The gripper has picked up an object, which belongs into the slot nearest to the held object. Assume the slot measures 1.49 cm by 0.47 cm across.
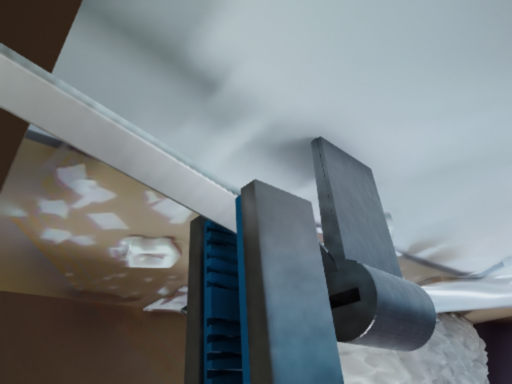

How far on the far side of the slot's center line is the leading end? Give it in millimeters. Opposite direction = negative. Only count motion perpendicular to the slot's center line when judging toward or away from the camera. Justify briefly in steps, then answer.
Leading end at (338, 272), slot at (341, 299)
Gap along the axis ≈ 6.4 mm
Pushed straight in, it lands at (349, 275)
Its miss has a component of 2.0 px closer to the camera
Scale that way ≈ 2.37 px/mm
Offset = 2.0 / 2.37 = 0.8 mm
Answer: -0.8
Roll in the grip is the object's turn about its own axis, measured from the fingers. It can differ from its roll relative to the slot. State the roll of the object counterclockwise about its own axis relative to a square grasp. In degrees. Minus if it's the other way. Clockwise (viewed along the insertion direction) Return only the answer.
18
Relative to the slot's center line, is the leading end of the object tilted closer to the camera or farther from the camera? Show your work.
If it were straight, the object would be seen about 38° from end-on
It's seen about 45° from end-on
Its back end leans 45 - 38 = 7° farther from the camera, so its leading end points closer to the camera
Answer: Closer
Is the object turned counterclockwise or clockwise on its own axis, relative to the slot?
Counterclockwise
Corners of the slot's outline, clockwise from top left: (324, 297), (358, 287), (360, 300), (325, 310)
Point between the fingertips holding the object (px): (249, 214)
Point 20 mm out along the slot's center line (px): (304, 289)
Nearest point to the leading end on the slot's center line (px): (330, 296)
